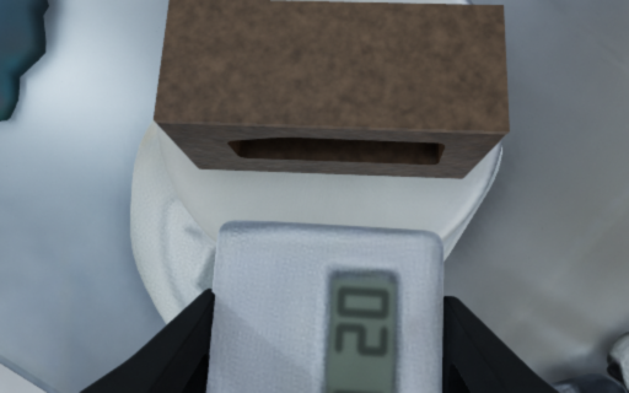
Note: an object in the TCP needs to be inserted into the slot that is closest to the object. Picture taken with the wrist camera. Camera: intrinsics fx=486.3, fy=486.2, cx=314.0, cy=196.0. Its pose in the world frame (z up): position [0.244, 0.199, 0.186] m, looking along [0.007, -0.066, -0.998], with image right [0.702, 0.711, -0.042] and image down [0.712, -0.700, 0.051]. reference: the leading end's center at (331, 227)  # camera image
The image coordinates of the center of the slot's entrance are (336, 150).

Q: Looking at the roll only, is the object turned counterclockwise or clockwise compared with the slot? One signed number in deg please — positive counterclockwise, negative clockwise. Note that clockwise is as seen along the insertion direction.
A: -1
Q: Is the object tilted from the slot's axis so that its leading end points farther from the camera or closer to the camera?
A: closer
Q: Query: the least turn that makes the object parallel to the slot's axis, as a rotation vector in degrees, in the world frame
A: [-3, -2, 1]
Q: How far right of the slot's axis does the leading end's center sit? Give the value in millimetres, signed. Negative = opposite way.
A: -0.4
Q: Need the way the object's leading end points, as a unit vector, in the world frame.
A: [-0.66, 0.72, -0.22]
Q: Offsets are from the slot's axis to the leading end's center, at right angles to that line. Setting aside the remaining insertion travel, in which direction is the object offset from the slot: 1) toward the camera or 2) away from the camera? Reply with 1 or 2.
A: 1
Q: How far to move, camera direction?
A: 1.6 mm away from the camera.
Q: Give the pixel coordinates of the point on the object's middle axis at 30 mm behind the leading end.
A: (324, 356)
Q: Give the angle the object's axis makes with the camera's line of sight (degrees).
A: 84°
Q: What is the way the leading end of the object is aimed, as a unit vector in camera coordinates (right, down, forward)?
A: [0.06, -0.98, 0.17]
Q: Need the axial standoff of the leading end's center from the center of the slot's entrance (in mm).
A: 19.9 mm
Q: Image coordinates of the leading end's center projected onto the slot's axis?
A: (332, 228)
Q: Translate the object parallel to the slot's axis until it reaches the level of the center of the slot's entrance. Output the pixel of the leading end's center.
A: (334, 148)
